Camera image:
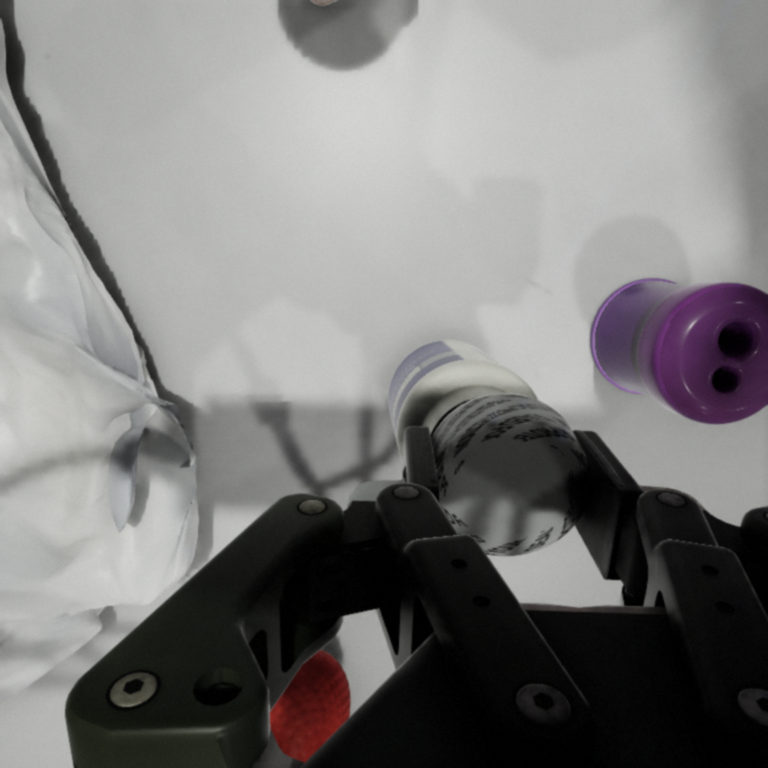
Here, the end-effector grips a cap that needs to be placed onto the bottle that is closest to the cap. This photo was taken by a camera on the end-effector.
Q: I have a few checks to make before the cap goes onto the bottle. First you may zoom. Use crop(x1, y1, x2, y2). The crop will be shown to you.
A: crop(370, 300, 640, 570)
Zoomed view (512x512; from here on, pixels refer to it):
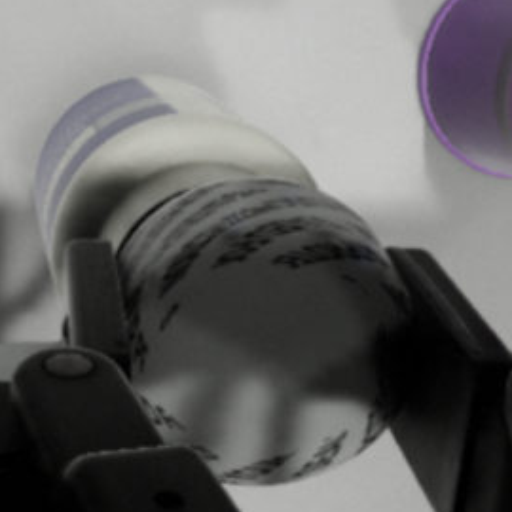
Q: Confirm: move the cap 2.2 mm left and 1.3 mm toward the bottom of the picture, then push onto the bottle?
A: Not yet. Tilt the cap's back end 3 deg right and 13 deg toward the top of the picture, pivoting on its leading end. Then make that move, and push it straight on.
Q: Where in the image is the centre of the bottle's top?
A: (220, 295)
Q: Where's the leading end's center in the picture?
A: (245, 299)
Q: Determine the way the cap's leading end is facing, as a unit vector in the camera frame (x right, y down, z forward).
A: [0.01, -0.40, 0.92]
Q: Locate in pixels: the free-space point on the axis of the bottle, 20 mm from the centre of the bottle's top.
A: (252, 341)
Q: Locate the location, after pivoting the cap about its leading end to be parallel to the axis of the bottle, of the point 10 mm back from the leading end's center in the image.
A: (262, 322)
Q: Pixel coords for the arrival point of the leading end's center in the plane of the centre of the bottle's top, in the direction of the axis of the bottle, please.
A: (235, 286)
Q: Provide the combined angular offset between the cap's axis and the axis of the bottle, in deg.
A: 13 deg
